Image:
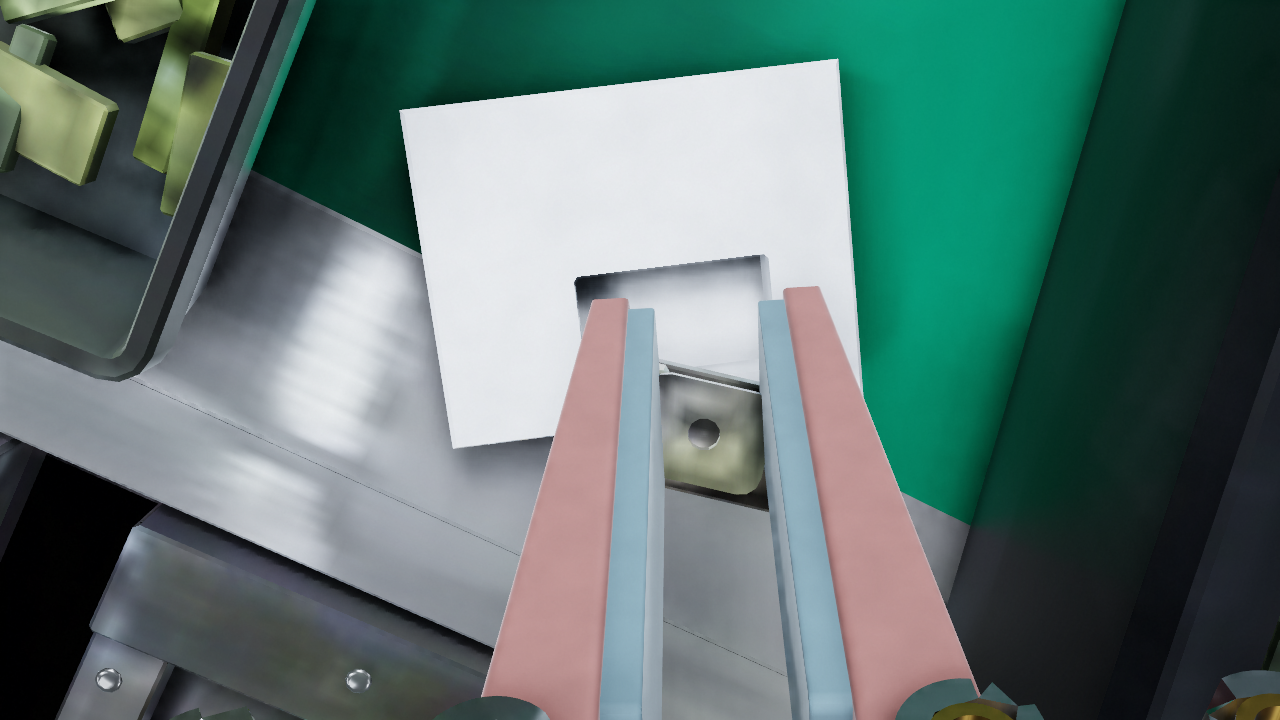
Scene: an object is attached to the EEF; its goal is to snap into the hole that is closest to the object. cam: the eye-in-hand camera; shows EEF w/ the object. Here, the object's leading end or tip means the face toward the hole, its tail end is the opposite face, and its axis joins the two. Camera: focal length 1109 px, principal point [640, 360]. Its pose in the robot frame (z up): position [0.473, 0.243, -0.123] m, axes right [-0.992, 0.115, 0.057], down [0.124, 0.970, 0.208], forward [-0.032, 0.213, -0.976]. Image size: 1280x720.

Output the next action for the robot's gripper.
Tilt the object's tail end 7° to the right and 7° toward the bottom of the picture, pivoting on its leading end. Roll it 19° anticlockwise, as seen from its tail end. Shift the object 9.6 mm toward the top of the picture. Then guide it straight in.
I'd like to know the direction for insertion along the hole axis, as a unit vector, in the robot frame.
[0.00, 0.00, -1.00]
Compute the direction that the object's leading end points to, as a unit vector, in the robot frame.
[-0.10, 0.13, -0.99]
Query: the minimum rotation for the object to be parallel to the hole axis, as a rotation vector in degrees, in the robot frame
[-7, -6, 0]
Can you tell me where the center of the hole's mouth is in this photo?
[677, 323]
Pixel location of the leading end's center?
[693, 427]
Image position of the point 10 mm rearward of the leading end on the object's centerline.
[692, 439]
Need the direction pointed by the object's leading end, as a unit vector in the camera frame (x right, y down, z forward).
[0.06, -0.09, 0.99]
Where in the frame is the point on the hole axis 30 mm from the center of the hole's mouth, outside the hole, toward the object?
[699, 367]
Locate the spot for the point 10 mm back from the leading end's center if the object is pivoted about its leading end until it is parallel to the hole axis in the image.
[702, 449]
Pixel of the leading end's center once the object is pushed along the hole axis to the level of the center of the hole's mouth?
[678, 386]
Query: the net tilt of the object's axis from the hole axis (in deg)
10
